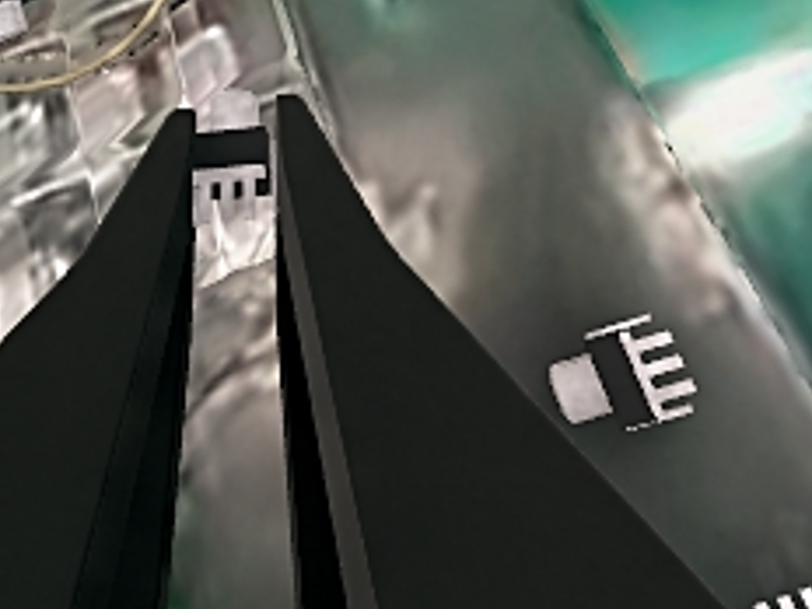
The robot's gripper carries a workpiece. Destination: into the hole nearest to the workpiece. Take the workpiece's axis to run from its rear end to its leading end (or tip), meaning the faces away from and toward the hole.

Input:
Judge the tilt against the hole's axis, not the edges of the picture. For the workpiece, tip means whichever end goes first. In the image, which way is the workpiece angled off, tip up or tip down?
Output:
Tip down

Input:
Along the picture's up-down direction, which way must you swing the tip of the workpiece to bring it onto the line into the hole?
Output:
Upward

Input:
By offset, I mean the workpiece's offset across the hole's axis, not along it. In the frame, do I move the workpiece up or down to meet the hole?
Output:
up

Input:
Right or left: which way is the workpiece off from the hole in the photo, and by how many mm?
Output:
Right, 2 mm
